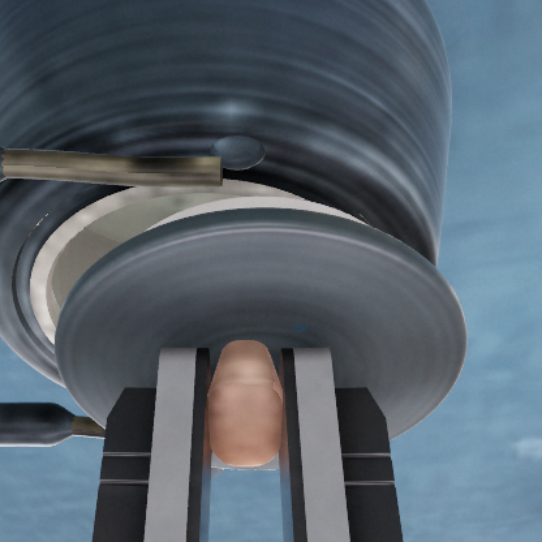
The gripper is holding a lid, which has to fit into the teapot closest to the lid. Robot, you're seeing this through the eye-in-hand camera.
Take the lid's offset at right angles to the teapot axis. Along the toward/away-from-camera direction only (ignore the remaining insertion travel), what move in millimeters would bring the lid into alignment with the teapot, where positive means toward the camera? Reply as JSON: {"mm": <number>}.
{"mm": -8.5}
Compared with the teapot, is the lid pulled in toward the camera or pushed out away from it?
Pulled in
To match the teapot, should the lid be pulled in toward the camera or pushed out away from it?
Pushed out
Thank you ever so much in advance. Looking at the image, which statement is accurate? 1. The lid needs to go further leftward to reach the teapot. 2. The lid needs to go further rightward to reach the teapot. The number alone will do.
1
